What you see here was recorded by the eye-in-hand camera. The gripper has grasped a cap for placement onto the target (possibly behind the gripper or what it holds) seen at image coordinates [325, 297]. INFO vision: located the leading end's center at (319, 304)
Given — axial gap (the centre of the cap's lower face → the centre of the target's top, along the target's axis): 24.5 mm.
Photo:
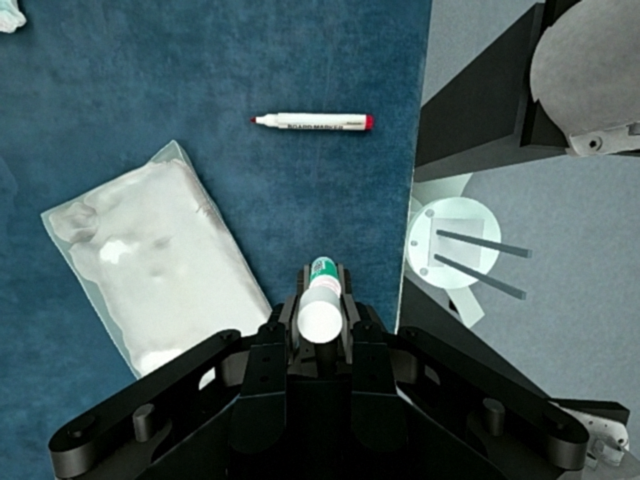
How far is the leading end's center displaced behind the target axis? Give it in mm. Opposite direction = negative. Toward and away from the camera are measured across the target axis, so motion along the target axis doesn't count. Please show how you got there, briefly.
Leading end at (319, 304), target at (325, 297)
Gap along the axis ≈ 24.5 mm
Pushed straight on, it lands at (319, 291)
Its miss has a component of 6.2 px toward the viewer
Scale that way ≈ 1.28 px/mm
Offset = 6.2 / 1.28 = 4.8 mm
Answer: -4.8
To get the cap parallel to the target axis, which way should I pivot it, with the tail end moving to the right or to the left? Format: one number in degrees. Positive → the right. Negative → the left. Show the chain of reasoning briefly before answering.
Leading end at (319, 304)
20 mm back along its center line: (319, 319)
If it were straight, that would be at (320, 318)
The difference has a component of 0.6 px to the left
At about 1.74 px/mm, that's 0.6 / 1.74 = 0.3 mm
Its tail end leans asin(0.3 / 20) = 1° that way, so its leading end points to the right
Answer: 1
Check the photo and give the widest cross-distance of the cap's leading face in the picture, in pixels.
40 px
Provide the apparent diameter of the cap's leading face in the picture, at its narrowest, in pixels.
38 px
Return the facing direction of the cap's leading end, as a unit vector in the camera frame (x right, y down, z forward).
[0.00, -0.17, 0.98]
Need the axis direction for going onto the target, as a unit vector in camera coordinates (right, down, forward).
[-0.01, -0.15, 0.99]
